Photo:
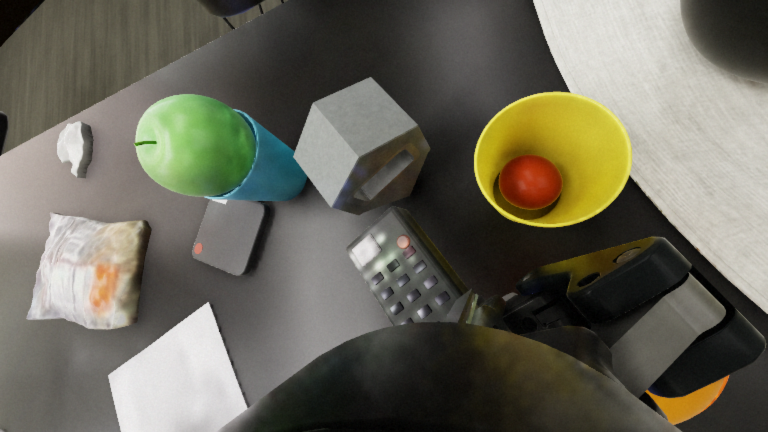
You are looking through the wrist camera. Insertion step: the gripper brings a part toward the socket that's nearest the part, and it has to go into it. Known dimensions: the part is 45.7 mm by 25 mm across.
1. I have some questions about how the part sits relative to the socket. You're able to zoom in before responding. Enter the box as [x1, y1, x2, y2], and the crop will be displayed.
[250, 80, 520, 350]
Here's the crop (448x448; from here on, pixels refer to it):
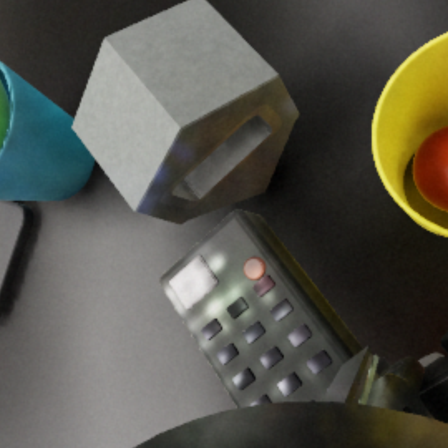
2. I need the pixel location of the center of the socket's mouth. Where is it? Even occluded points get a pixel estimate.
(223, 160)
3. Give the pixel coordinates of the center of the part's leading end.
(208, 245)
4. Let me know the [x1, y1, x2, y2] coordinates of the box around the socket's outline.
[171, 115, 272, 200]
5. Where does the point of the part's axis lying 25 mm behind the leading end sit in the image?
(242, 294)
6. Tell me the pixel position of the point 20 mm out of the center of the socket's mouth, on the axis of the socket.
(252, 194)
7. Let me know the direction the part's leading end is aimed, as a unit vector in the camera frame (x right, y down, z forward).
[-0.54, -0.74, 0.40]
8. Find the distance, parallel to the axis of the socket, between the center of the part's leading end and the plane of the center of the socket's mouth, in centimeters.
2.53 cm
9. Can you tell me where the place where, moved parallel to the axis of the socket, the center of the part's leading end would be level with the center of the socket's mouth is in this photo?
(172, 199)
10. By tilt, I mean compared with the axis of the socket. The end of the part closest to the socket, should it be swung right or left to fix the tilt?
It should be swung left.
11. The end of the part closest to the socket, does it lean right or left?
It leans right.
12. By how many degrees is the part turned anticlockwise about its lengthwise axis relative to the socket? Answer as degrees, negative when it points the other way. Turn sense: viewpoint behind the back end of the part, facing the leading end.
5
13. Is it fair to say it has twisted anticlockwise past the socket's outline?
Yes
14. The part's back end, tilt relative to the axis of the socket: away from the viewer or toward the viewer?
toward
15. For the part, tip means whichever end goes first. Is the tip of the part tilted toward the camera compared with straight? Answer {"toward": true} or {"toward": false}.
{"toward": false}
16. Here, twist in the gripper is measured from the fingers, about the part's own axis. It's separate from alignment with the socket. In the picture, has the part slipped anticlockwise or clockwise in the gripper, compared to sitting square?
anticlockwise
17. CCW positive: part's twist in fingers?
+10°
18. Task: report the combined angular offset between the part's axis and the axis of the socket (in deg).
6
